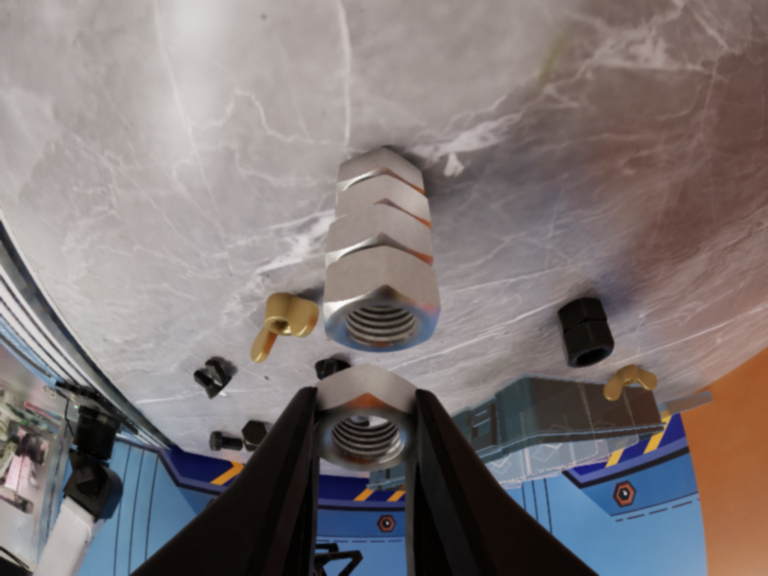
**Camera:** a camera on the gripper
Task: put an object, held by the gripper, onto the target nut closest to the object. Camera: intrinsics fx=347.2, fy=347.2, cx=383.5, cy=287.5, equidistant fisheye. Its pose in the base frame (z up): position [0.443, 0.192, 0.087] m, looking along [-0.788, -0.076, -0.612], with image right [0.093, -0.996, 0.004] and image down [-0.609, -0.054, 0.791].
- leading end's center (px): (365, 403)
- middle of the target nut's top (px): (379, 329)
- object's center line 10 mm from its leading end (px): (365, 435)
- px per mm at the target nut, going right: 4.9
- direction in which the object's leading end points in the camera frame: [-0.03, -0.42, 0.90]
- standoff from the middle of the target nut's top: 1.0 cm
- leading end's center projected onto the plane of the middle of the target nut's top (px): (366, 363)
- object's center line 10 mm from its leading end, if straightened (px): (364, 445)
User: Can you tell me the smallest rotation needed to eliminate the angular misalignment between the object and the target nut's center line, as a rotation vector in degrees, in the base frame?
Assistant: [1, -27, 0]
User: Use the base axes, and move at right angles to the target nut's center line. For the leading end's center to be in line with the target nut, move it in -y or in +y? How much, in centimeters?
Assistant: -y, 0.2 cm
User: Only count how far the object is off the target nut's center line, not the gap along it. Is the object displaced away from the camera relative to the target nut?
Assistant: Yes
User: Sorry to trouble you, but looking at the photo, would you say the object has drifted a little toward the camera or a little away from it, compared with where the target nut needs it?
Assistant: away
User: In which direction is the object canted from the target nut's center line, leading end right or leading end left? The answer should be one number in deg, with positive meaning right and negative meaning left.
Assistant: -0.5
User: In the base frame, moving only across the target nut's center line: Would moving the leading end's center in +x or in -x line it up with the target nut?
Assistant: +x
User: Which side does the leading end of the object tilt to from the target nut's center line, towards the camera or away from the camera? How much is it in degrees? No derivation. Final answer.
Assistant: away, 27.2°
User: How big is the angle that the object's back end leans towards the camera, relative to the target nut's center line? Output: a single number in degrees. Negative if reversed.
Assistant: 27.2
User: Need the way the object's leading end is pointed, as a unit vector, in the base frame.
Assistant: [-0.46, -0.02, -0.89]
